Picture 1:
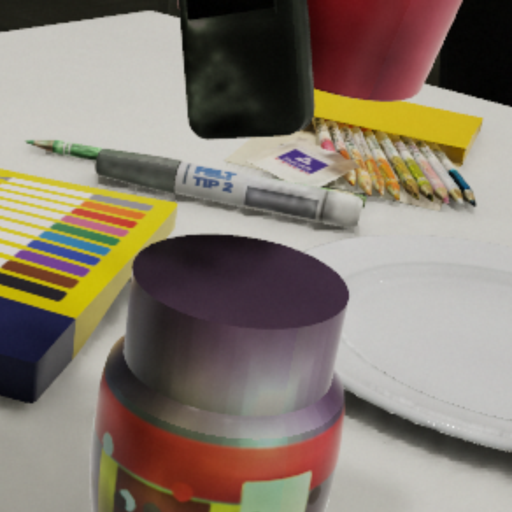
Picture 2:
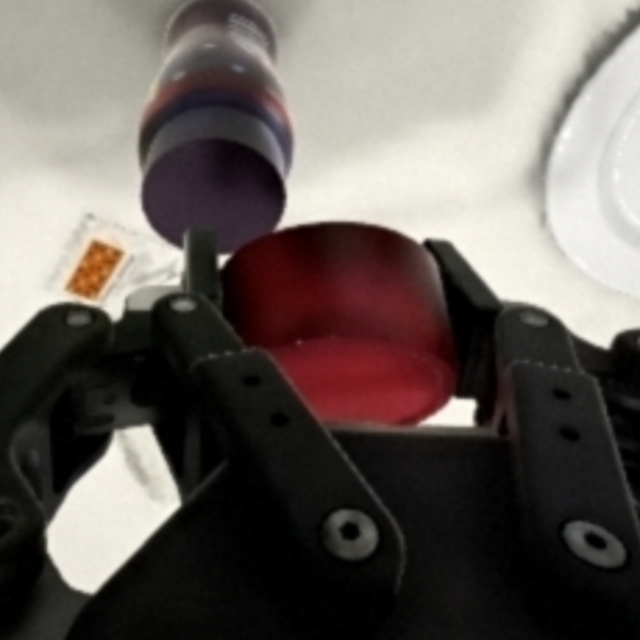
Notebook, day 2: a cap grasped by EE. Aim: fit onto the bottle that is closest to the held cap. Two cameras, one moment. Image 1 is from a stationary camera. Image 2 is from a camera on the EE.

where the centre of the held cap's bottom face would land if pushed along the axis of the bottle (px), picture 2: (307, 192)
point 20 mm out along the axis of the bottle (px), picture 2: (212, 246)
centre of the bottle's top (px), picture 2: (213, 201)
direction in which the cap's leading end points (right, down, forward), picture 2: [0.05, -0.77, 0.64]
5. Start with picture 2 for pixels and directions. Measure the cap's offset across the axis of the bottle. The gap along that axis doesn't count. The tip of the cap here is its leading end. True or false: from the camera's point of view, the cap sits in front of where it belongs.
True
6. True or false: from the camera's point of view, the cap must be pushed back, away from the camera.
True
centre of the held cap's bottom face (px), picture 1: (299, 41)
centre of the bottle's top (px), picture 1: (241, 276)
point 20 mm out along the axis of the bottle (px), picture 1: (257, 177)
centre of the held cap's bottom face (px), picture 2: (323, 289)
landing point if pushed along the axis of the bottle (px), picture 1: (267, 229)
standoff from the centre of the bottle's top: 40 mm
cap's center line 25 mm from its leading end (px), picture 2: (331, 386)
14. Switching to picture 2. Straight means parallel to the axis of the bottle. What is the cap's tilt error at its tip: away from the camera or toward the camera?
The tip is off by 12° toward the camera.
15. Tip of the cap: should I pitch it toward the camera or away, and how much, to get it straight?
Away, 12°
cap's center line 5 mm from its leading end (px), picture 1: (308, 16)
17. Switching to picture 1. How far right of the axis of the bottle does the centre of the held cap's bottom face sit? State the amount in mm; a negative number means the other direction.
4
